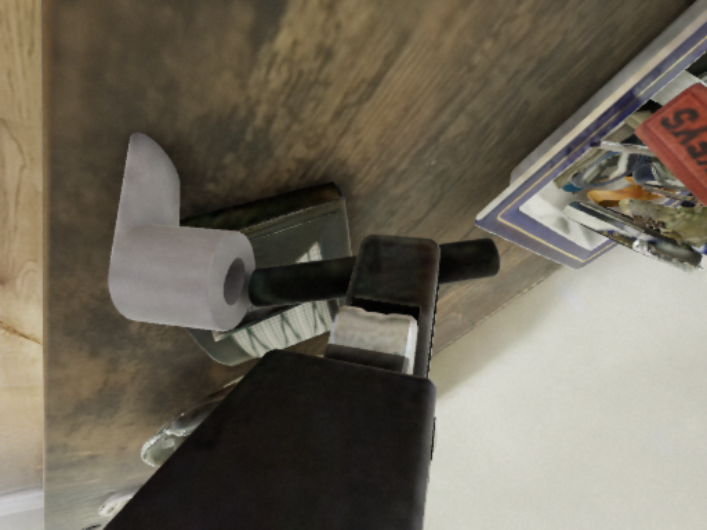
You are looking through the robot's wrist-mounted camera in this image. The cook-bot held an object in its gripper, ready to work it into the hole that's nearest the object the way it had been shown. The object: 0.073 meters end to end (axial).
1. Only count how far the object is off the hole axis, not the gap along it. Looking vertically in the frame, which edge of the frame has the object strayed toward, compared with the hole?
The bottom edge
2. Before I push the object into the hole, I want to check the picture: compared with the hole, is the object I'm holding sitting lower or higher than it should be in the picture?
lower
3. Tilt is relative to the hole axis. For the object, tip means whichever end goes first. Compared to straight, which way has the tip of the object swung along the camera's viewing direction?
Away from the camera
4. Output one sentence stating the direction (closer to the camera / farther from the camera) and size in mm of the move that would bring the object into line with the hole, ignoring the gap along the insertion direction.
Move it 9.0 mm closer to the camera.
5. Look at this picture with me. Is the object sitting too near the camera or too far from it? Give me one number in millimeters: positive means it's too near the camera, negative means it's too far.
-9.0 mm
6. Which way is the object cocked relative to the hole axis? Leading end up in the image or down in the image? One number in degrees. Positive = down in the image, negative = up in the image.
+13
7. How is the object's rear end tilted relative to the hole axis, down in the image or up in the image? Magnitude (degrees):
up, 13°
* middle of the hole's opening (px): (235, 281)
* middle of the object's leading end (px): (253, 288)
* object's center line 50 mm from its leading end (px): (415, 267)
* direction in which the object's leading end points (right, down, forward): [-0.98, 0.13, 0.15]
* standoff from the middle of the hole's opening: 0.0019 m
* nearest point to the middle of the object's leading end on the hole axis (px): (241, 281)
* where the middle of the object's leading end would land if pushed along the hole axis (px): (247, 287)
